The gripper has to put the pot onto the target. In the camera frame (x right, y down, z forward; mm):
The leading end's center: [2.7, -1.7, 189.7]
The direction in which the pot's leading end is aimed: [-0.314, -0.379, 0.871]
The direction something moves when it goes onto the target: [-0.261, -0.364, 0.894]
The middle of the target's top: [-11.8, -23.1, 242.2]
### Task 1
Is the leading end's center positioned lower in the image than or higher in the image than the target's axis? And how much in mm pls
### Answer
0 mm

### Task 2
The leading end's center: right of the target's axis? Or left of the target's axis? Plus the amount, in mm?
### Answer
left, 1 mm

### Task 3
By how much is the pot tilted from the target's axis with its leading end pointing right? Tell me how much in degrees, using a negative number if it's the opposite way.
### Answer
-3

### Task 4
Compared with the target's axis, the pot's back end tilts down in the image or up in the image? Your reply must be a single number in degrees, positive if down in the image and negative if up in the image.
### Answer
+1
